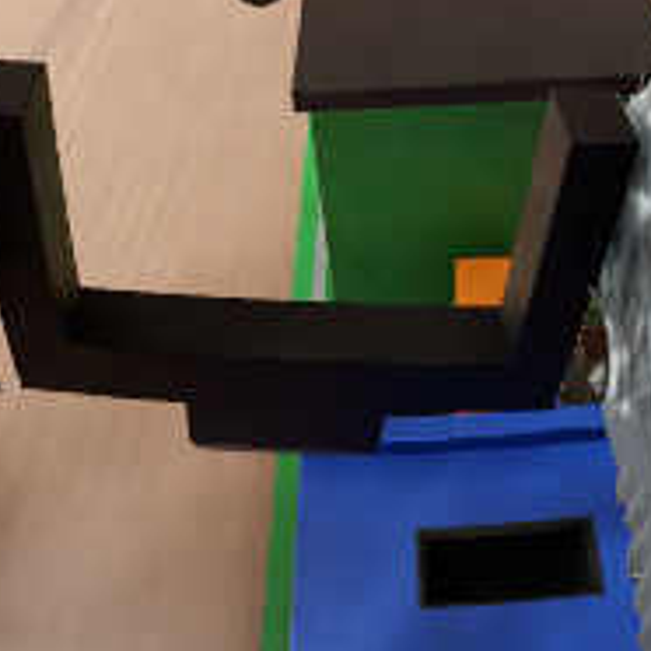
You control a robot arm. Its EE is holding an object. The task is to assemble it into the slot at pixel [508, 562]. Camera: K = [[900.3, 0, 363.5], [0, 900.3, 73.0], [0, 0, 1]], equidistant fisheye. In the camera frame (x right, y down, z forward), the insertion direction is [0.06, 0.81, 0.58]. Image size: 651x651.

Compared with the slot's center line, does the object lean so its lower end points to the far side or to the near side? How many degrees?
near side, 3.8°

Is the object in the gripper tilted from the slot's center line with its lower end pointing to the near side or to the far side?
near side

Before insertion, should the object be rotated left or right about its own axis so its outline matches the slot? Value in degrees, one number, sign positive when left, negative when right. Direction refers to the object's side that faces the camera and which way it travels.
+1.8

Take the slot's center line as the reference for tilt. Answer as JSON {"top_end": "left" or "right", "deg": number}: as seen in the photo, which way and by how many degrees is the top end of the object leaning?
{"top_end": "right", "deg": 8.0}

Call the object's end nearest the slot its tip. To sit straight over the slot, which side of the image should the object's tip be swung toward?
Right

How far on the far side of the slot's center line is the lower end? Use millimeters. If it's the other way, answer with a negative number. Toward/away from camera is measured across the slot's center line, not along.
+4.9

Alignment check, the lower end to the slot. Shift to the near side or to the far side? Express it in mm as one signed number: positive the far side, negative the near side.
-4.9
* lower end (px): x=285, y=430
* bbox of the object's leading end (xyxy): [193, 399, 376, 460]
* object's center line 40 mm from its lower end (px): x=295, y=131
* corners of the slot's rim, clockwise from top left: x=424, y=535, x=585, y=522, x=595, y=587, x=426, y=601
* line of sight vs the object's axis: 35.7°
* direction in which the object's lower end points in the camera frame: [-0.08, 0.85, 0.52]
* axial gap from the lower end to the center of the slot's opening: 29.1 mm
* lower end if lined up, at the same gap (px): x=526, y=454
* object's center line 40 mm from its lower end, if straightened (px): x=222, y=152
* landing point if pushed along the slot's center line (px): x=314, y=541
